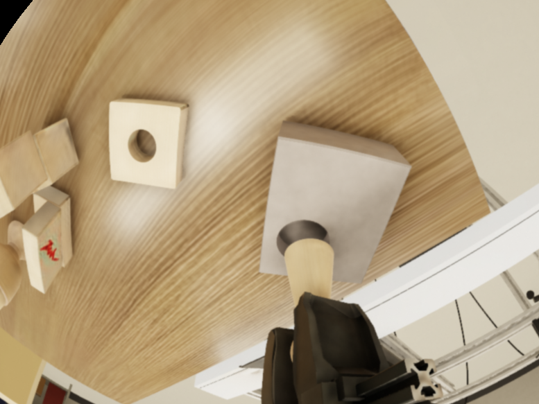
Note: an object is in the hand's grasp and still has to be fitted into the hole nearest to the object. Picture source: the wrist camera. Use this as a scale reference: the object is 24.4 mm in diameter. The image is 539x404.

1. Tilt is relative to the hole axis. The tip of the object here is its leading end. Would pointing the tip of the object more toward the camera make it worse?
Yes

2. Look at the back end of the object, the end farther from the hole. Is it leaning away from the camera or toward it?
Away

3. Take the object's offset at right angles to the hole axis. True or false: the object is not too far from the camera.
False

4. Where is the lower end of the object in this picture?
[309, 255]

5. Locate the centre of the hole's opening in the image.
[303, 242]

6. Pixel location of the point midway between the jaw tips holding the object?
[313, 317]

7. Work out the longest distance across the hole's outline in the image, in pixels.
53 px

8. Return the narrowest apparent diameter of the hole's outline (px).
42 px

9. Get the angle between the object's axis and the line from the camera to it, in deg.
49 deg

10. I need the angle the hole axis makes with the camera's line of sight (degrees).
37 deg

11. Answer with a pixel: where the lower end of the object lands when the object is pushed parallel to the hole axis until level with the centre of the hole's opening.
[308, 249]

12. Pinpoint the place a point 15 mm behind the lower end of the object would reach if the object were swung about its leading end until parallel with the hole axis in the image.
[310, 277]
